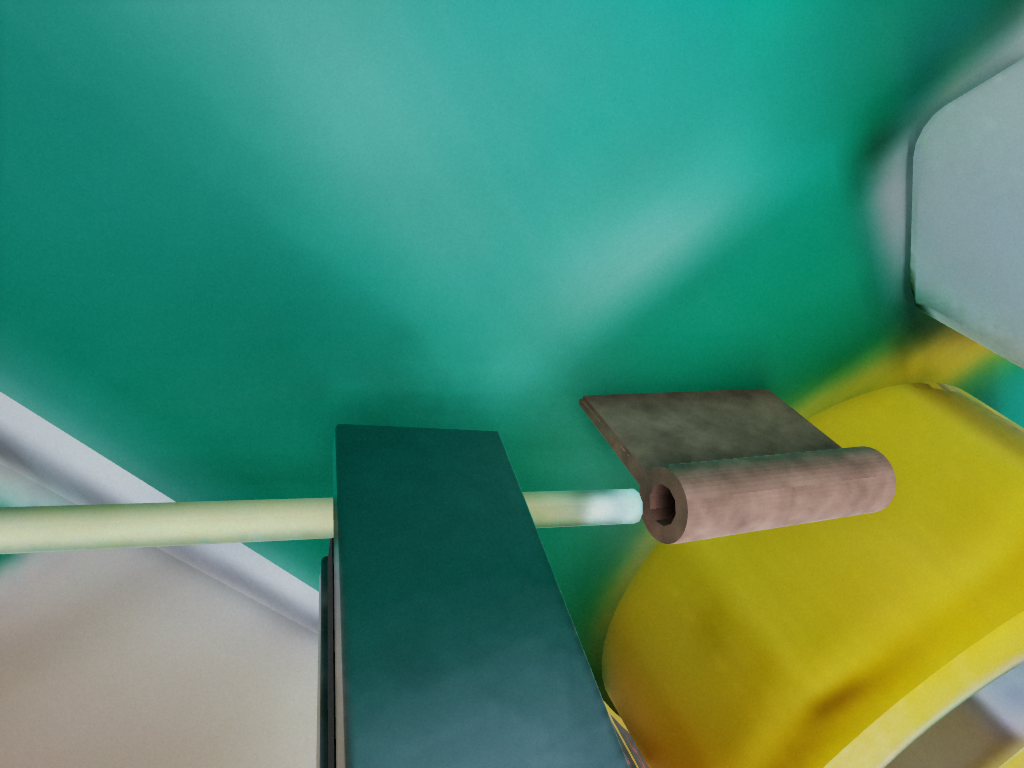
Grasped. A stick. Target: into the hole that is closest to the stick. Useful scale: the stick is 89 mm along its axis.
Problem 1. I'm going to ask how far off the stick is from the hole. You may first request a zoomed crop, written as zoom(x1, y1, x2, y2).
zoom(510, 400, 710, 600)
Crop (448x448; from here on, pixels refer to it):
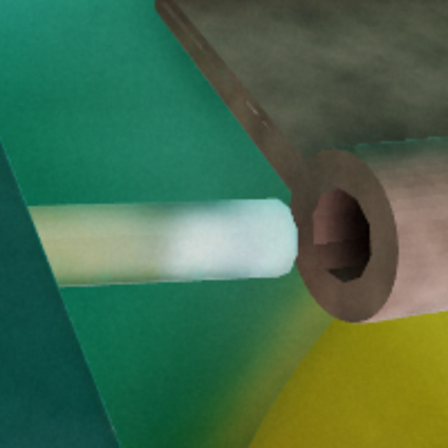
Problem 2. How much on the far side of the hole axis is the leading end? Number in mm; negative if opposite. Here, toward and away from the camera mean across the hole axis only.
5.0
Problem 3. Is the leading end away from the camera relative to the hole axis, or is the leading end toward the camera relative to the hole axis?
away
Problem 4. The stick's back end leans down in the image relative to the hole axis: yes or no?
no
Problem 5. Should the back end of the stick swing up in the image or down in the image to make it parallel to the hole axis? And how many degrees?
down, 4°
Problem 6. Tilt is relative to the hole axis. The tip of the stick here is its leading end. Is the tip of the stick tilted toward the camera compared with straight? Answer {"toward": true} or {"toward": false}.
{"toward": true}
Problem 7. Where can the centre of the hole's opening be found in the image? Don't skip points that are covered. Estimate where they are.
[341, 235]
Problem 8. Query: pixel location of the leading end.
[277, 237]
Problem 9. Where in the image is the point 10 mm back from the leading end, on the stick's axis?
[148, 242]
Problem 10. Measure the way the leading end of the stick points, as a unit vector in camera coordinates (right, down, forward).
[0.94, 0.03, 0.34]
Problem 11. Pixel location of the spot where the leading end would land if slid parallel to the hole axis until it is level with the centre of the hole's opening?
[296, 235]
